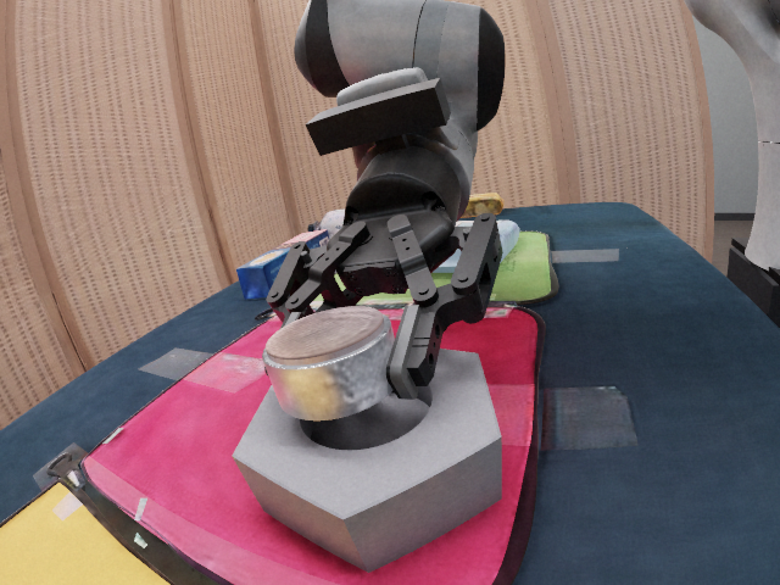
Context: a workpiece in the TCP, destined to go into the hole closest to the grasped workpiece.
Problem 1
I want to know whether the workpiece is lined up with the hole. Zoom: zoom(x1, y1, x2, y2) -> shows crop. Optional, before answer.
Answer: zoom(190, 250, 450, 510)
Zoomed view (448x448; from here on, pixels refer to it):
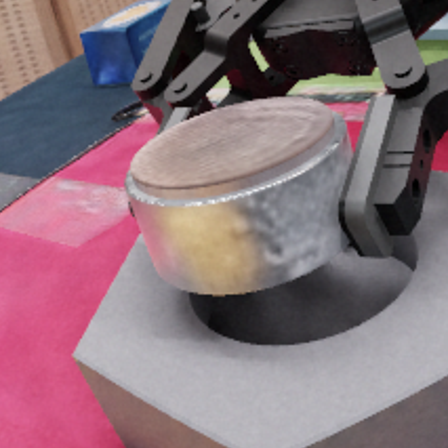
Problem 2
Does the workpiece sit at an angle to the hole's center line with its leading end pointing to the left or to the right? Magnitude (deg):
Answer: Right, 1.1 degrees
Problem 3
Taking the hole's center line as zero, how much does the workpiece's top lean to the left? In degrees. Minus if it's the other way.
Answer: 1.1
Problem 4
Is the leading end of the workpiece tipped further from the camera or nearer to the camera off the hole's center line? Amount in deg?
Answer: Nearer, 3.5 degrees
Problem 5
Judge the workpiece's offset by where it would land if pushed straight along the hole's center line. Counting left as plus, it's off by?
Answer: 9 mm
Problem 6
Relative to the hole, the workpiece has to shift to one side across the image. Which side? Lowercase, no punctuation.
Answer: right
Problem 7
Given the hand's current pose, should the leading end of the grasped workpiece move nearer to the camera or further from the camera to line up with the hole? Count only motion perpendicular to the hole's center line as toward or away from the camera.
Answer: Nearer
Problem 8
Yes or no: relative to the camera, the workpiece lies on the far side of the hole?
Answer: Yes
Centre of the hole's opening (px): (301, 265)
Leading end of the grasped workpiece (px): (258, 231)
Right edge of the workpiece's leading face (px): (362, 200)
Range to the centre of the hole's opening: 18.0 cm
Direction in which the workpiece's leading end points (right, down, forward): [0.21, 0.94, 0.28]
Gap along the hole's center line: 12 mm
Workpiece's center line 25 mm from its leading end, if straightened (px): (234, 148)
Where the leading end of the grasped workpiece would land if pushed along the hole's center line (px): (268, 266)
